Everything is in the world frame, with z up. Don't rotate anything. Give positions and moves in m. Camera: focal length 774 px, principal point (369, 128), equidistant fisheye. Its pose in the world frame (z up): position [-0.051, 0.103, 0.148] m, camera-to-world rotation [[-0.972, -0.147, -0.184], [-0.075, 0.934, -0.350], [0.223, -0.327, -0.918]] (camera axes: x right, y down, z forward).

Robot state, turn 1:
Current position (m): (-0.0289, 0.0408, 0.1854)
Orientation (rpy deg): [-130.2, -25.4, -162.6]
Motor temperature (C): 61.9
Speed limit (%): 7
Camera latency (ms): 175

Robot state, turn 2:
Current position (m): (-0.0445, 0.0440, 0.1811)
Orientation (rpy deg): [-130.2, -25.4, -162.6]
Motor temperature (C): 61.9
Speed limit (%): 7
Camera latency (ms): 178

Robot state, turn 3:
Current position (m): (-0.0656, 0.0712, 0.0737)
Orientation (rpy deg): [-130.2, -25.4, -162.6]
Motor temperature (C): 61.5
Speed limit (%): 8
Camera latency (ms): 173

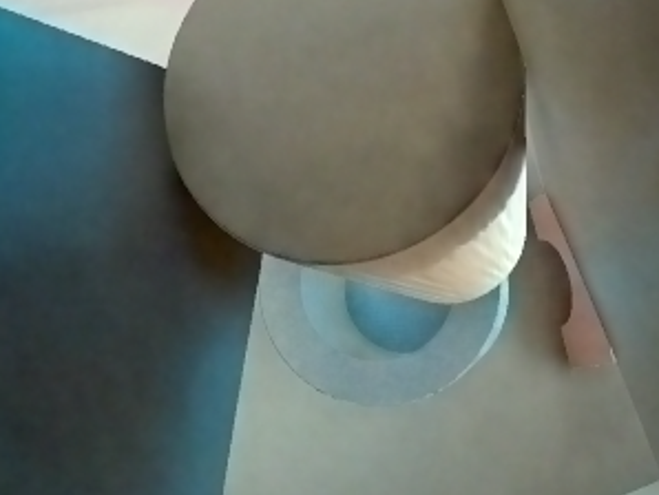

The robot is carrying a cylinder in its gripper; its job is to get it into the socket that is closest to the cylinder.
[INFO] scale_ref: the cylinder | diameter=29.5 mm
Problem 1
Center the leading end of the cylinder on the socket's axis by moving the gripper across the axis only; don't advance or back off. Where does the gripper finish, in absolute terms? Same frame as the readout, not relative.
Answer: (-0.0538, 0.0823, 0.0671)
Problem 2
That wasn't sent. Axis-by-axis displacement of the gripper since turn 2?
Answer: (-0.0211, 0.0272, -0.1074)
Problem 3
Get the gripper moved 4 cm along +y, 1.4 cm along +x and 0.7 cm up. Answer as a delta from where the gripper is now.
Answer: (0.0140, 0.0400, 0.0070)
